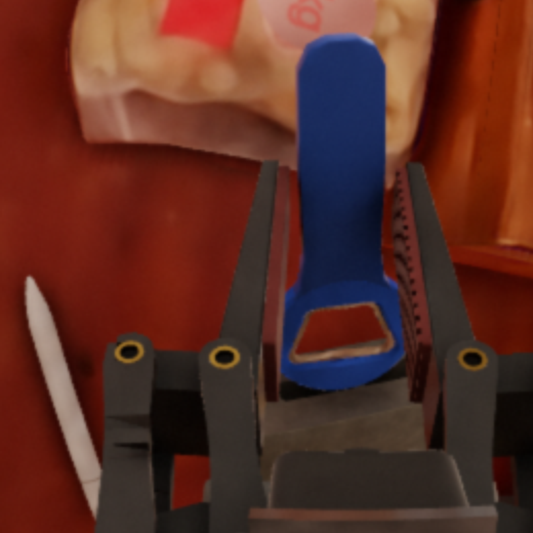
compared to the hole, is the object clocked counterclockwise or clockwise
clockwise
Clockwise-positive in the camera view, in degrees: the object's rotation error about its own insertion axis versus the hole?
5.9°
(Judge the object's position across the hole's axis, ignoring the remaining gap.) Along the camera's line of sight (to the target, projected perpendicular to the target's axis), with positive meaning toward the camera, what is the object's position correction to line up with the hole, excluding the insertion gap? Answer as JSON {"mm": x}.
{"mm": -10}
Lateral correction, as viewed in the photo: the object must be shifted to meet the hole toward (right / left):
Right
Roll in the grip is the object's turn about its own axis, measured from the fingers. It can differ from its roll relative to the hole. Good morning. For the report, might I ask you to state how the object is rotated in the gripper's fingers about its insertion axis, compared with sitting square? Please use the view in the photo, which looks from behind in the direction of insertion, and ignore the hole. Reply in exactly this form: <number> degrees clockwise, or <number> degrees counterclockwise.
10.1 degrees counterclockwise
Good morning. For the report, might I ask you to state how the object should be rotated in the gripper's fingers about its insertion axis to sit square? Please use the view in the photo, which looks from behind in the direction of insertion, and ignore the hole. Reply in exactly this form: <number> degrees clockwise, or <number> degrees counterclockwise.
10.1 degrees clockwise
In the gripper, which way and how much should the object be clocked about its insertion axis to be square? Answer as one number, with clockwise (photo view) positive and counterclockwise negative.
10.1°
